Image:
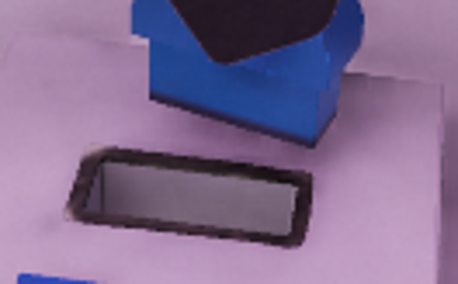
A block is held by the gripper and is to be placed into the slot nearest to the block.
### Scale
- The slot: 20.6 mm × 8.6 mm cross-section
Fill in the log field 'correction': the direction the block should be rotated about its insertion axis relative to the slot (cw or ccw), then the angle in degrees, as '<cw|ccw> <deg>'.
ccw 16
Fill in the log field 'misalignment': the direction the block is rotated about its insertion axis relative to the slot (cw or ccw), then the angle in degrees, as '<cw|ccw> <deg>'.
cw 16
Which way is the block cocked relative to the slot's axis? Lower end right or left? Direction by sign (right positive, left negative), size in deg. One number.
0
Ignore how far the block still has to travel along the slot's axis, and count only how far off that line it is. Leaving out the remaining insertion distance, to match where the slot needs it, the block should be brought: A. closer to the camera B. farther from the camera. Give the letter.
A
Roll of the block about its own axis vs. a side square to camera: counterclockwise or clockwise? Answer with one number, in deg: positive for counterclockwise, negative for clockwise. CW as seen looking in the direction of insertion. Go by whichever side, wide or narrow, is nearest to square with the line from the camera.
-22
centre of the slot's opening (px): (192, 194)
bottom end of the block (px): (242, 108)
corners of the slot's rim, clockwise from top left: (100, 154), (299, 179), (289, 236), (80, 210)
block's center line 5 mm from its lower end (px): (245, 69)
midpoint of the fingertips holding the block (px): (284, 13)
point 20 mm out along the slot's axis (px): (200, 32)
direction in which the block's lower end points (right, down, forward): [-0.11, 0.83, 0.55]
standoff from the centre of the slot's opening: 3.8 mm
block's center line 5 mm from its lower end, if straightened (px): (245, 69)
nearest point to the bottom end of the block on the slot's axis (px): (194, 165)
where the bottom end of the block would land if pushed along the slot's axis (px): (240, 136)
